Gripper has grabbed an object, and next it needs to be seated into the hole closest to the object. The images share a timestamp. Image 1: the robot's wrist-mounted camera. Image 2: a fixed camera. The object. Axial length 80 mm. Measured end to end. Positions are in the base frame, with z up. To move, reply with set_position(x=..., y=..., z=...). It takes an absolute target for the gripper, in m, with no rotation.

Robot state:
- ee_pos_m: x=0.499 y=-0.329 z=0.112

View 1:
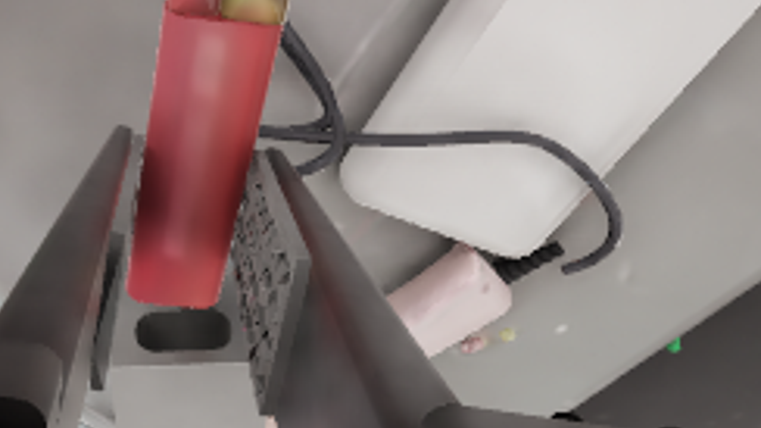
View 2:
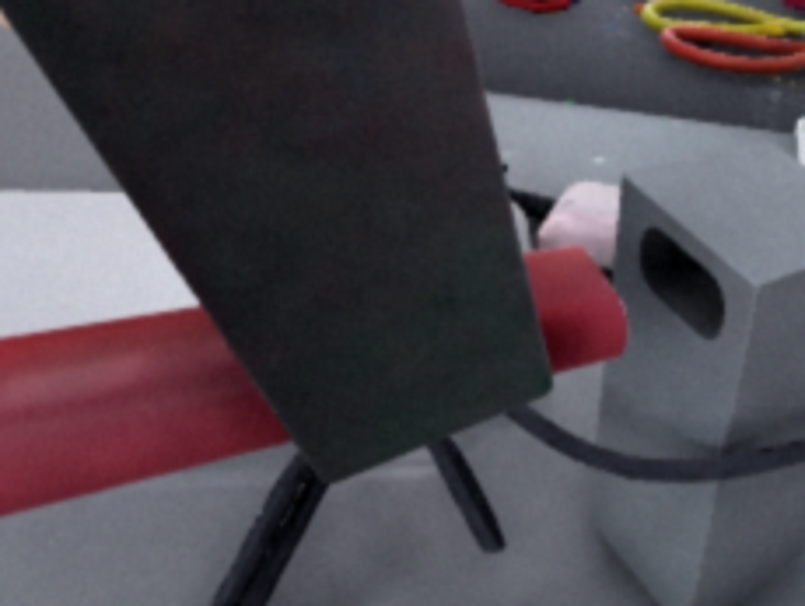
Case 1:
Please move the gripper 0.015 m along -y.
set_position(x=0.499, y=-0.344, z=0.112)
